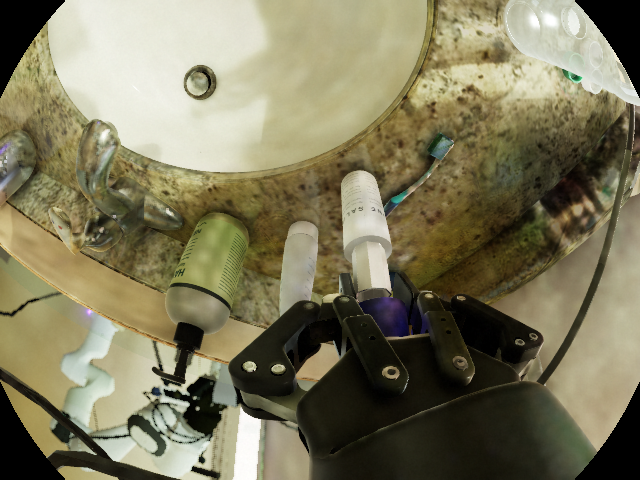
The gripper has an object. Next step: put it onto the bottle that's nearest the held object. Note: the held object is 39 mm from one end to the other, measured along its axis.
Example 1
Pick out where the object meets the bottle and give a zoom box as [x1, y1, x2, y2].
[330, 240, 430, 340]
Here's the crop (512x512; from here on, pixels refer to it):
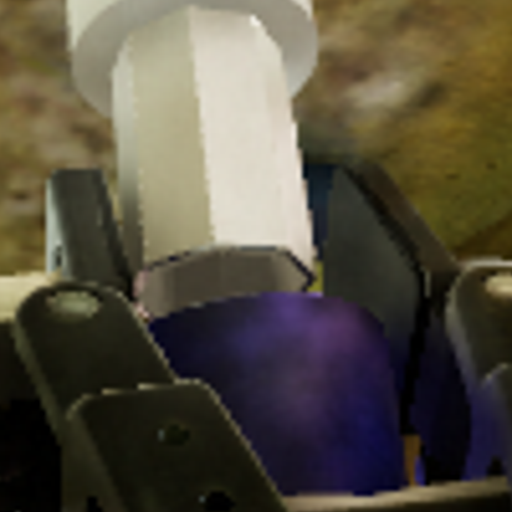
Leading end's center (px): [245, 359]
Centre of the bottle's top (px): [221, 290]
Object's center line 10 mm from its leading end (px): [254, 432]
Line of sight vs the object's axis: 65 degrees
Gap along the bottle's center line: 6.6 mm
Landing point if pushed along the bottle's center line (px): [241, 312]
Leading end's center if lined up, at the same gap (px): [226, 338]
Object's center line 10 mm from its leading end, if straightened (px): [252, 432]

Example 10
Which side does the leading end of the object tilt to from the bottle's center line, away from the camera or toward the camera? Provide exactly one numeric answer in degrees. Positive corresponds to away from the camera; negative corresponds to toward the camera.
0

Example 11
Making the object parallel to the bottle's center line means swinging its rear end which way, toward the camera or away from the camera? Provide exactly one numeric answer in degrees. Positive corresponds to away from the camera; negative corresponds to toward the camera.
0

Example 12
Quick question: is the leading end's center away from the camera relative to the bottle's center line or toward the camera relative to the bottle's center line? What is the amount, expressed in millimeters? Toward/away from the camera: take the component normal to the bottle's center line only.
Away, 6.5 mm
